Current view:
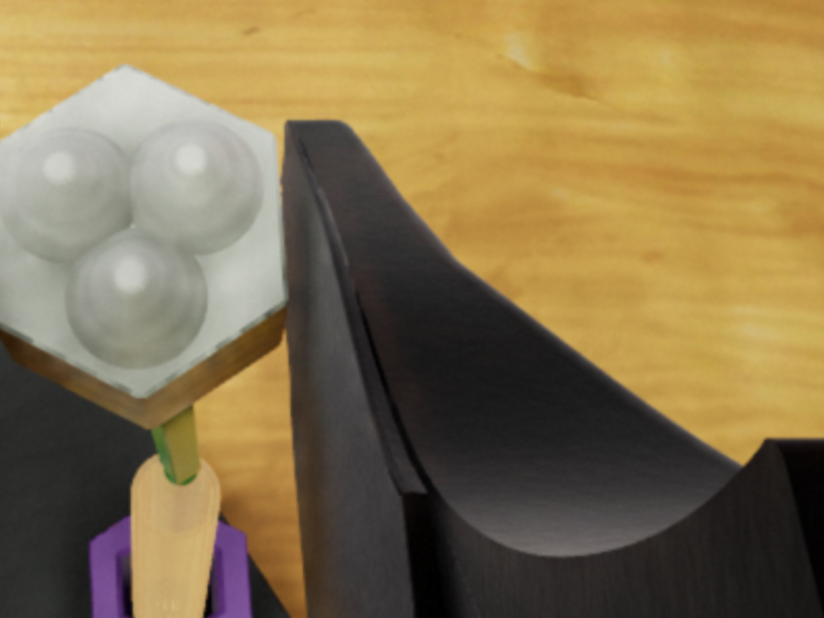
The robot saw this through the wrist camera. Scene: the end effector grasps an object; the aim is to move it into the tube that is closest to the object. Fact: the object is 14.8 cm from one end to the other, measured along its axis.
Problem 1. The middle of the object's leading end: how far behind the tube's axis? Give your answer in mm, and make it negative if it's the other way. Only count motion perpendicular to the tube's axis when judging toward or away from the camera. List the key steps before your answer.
Leading end at [181, 469], tube at [175, 493]
Gap along the axis ≈ 20.9 mm
Pushed straight in, it lands at [178, 511]
Its miss has a component of 17.7 px toward the viewer
Scale that way ≈ 7.11 px/mm
Offset = 17.7 / 7.11 = 2.5 mm
Answer: -2.5
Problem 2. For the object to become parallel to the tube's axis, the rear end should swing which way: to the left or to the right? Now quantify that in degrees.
2° right
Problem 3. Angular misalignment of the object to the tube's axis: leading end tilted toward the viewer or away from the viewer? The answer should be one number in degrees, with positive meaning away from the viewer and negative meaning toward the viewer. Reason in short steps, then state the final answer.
If it were straight, the object would be seen about 16° from end-on
It's seen about 6° from end-on
Its rear end leans 16 - 6 = 10° toward the viewer, so its leading end points away from the viewer
Answer: 10
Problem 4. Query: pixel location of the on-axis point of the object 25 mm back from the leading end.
[176, 446]
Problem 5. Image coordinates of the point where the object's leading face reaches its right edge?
[198, 470]
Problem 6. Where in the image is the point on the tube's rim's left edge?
[138, 490]
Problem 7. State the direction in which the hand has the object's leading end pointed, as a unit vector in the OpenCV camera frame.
[0.04, 0.33, 0.94]
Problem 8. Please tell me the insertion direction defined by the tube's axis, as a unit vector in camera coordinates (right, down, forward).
[0.00, 0.48, 0.87]
